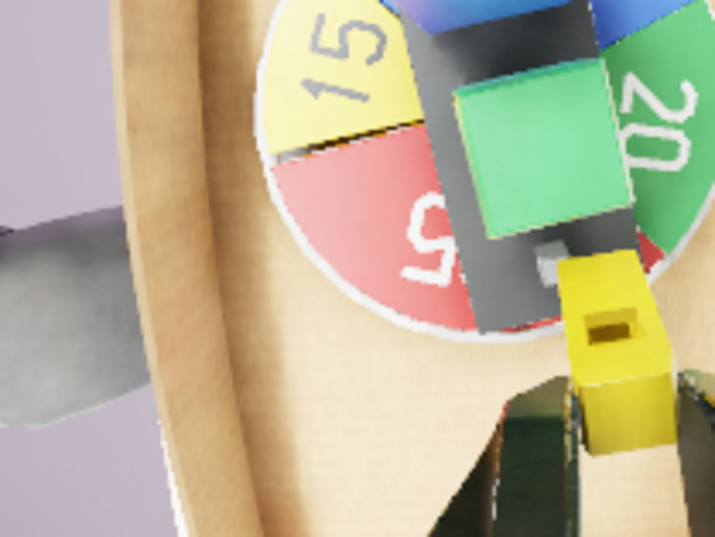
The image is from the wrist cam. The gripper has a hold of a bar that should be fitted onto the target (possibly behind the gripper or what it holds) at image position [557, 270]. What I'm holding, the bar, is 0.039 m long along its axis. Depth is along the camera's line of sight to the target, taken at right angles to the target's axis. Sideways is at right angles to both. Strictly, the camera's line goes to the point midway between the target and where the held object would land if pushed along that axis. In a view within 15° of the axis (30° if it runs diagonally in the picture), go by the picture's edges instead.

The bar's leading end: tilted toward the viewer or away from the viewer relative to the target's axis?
toward
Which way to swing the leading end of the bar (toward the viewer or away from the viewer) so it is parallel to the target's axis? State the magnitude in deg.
8 deg away
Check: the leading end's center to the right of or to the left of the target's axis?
right
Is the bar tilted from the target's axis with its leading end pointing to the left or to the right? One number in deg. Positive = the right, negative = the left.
+7
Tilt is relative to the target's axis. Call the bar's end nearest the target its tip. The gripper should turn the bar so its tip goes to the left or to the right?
So the tip goes to the left.
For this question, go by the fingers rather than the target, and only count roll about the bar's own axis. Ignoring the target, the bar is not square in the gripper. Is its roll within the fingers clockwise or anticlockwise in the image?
Anticlockwise
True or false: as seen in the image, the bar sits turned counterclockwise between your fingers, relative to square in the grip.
True
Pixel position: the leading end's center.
(600, 290)
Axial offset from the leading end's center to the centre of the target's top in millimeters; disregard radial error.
Hard to tell at this size: about 17 to 34 mm. A closer look would help.
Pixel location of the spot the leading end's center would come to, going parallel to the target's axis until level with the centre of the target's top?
(582, 260)
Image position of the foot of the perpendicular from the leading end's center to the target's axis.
(570, 302)
